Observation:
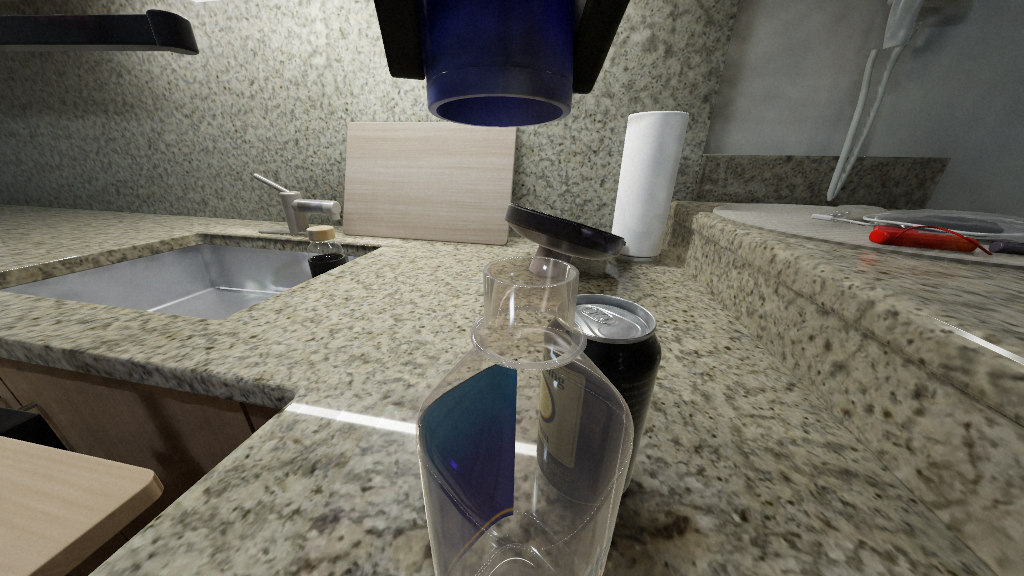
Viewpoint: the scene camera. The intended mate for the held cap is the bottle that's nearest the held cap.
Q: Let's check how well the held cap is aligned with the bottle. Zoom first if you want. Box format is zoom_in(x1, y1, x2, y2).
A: zoom_in(190, 0, 710, 520)
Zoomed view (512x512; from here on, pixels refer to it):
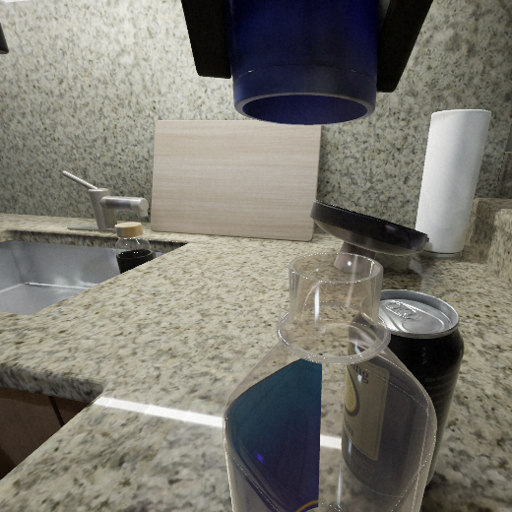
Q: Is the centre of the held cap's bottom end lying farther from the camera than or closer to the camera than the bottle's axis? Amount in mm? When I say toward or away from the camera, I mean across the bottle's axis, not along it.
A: 0.2 mm closer
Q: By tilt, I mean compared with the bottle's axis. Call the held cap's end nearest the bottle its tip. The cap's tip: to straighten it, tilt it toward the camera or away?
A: Away, by 5°.
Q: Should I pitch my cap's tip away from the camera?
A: Yes.
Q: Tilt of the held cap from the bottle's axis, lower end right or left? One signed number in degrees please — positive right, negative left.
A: 1
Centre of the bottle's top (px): (335, 265)
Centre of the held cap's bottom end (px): (305, 112)
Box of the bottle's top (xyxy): [288, 251, 383, 284]
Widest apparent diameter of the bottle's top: 95 px
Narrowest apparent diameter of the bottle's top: 32 px
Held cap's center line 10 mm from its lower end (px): (305, 59)
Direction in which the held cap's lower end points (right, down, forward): [0.00, 0.95, 0.30]
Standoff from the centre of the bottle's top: 35.9 mm
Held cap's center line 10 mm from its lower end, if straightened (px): (305, 57)
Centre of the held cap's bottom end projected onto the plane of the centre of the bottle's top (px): (305, 265)
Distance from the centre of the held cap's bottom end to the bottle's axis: 8.2 mm
